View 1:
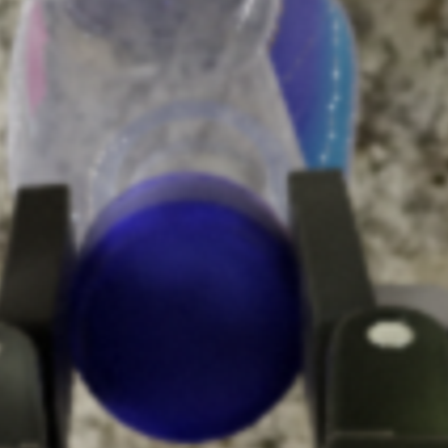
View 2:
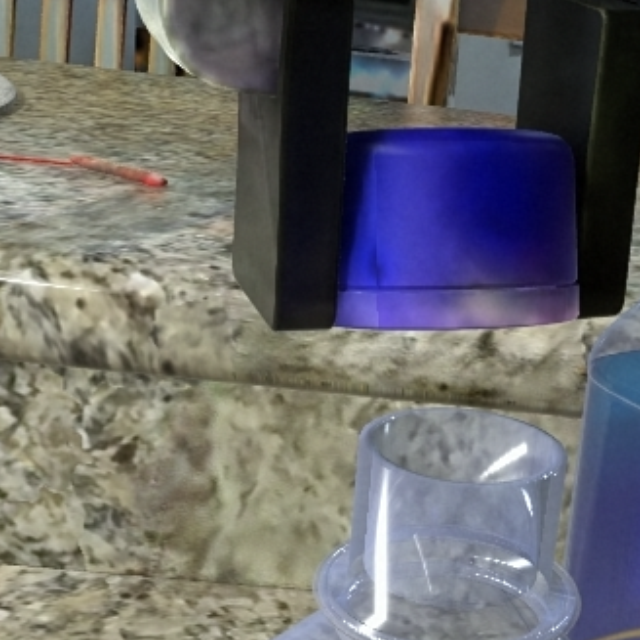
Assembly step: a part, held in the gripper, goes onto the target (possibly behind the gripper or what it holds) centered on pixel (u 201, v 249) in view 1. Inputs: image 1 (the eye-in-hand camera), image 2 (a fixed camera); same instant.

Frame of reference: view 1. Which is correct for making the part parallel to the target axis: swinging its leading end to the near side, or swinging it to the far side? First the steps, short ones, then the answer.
If it were straight, the part would be seen about 28° from end-on
It's seen about 14° from end-on
Its rear end leans 28 - 14 = 14° to the near side, so its leading end points to the far side
Answer: Near side
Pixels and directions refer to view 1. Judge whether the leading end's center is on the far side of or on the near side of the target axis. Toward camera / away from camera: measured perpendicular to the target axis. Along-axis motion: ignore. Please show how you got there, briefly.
View 1: leading end at (187, 283), target at (201, 249)
View 2: leading end at (448, 319), target at (464, 444)
Let g be the gap along the axis, d the offset away from view 1's camera, and s the offset to the right in view 1
s ≈ -2.4 mm
In view 1 it looks 4.2 mm out along the axis: 0.45 g + 0.89 d + 0.01 s = 4.2
In view 2 it looks 14.5 mm out along the axis: 0.93 g - 0.34 d + 0.17 s = 14.5
Solving: g = 15.0 mm, d = -2.8 mm
Answer: Near side
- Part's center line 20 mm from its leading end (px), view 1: (189, 324)
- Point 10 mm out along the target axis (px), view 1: (205, 282)
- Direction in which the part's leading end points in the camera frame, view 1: [-0.01, 0.02, 1.00]
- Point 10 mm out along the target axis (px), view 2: (472, 366)
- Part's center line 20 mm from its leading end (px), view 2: (444, 147)
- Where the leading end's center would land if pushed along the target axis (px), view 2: (436, 437)
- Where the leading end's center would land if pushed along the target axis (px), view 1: (182, 234)
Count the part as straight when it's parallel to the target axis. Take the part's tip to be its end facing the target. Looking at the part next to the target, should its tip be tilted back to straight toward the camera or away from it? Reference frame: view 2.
Its tip should be tilted back away from the camera.
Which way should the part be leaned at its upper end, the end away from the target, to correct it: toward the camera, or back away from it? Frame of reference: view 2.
Toward the camera
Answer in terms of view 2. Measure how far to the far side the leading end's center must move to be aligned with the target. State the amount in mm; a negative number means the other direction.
-1.4
